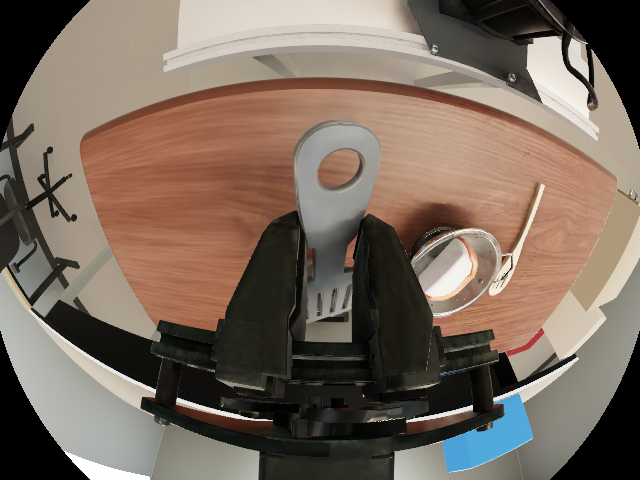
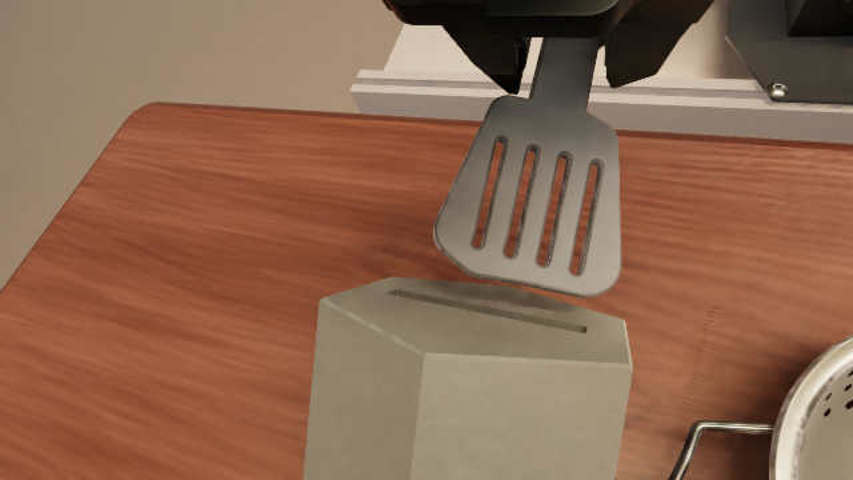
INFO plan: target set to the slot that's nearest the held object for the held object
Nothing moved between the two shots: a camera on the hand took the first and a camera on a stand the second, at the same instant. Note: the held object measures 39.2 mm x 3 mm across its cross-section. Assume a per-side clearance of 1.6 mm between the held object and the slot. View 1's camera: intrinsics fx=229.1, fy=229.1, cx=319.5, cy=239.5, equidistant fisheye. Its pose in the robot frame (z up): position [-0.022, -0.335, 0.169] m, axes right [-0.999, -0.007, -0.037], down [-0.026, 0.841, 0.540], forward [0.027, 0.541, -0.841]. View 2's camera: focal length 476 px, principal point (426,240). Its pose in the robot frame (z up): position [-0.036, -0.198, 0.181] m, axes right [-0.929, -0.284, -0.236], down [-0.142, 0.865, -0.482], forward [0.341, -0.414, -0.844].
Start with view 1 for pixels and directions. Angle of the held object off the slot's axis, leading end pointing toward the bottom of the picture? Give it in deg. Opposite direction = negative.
+18.9
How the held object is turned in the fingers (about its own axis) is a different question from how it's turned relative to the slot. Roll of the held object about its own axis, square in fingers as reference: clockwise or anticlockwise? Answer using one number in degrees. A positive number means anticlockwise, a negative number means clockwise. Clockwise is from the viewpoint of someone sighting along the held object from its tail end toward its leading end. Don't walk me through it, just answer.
+20.0
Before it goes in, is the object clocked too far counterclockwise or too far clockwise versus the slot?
counterclockwise
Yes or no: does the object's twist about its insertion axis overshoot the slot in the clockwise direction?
No
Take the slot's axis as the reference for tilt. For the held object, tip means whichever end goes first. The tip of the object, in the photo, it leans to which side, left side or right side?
left
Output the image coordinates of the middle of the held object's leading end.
(324,316)
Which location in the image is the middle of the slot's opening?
(311,316)
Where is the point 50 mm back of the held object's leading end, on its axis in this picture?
(329,259)
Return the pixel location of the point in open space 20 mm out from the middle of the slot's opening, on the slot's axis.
(309,311)
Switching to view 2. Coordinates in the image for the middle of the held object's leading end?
(518,288)
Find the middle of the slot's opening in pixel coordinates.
(481,309)
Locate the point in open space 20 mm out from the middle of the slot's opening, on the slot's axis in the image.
(493,214)
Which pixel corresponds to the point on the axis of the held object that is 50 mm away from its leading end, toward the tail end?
(565,70)
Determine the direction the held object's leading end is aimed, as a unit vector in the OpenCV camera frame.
[-0.25, 0.95, -0.20]
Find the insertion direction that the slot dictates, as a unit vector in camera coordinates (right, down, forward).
[-0.11, 0.99, 0.10]
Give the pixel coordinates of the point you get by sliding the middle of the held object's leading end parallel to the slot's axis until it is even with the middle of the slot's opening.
(514,316)
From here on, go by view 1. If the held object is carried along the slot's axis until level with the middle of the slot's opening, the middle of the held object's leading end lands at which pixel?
(324,317)
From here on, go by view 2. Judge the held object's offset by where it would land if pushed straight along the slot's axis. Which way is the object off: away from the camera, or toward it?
toward
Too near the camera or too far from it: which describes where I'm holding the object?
Too near the camera.
